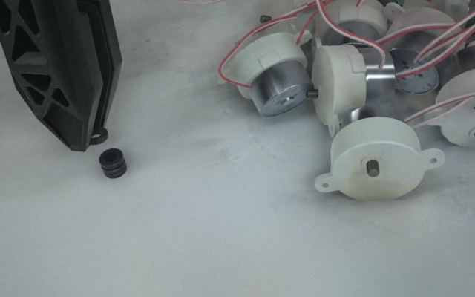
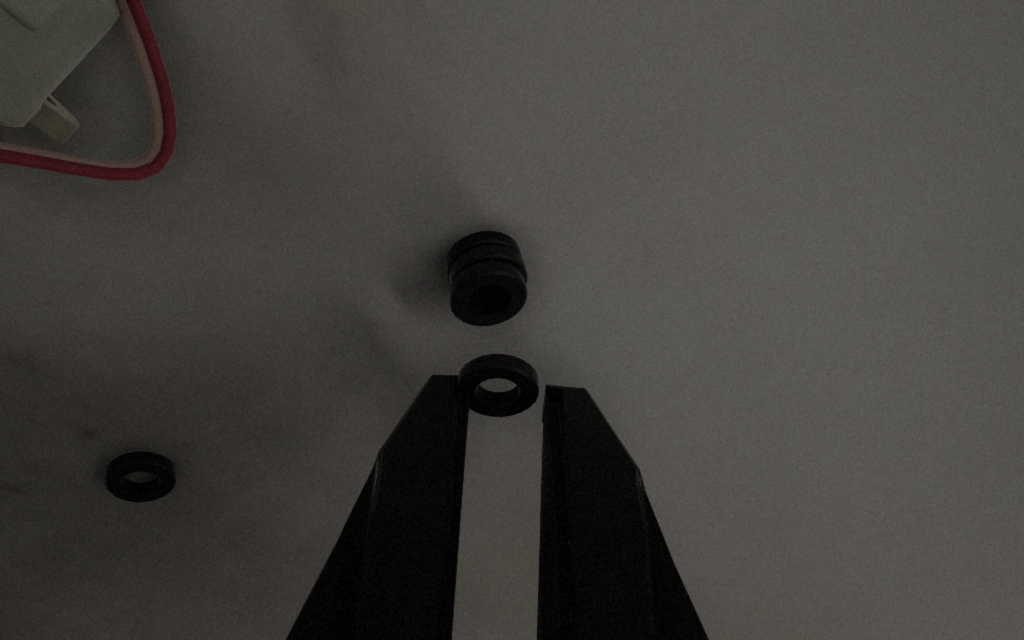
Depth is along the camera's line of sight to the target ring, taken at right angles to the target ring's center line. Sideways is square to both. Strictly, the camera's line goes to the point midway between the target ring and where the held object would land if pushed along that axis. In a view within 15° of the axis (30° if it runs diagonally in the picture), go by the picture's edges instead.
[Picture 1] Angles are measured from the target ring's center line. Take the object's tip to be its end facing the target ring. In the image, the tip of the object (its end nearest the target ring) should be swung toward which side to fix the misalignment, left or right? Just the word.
right
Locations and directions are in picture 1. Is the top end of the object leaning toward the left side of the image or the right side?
Right side
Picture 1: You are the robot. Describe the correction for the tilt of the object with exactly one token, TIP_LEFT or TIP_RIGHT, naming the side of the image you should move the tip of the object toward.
TIP_RIGHT
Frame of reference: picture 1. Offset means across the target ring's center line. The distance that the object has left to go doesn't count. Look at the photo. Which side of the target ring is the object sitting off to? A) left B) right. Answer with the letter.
A
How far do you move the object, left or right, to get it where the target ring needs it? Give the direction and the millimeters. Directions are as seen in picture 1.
2.4 mm right
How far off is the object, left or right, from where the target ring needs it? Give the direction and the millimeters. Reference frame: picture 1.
2.4 mm left
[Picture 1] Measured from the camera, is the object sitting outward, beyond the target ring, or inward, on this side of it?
Outward
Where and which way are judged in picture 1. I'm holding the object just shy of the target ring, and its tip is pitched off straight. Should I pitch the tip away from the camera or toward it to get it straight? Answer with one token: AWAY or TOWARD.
AWAY
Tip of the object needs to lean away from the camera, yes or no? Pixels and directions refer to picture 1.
Yes
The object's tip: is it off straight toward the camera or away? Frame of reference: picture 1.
Toward, by 9.6°.
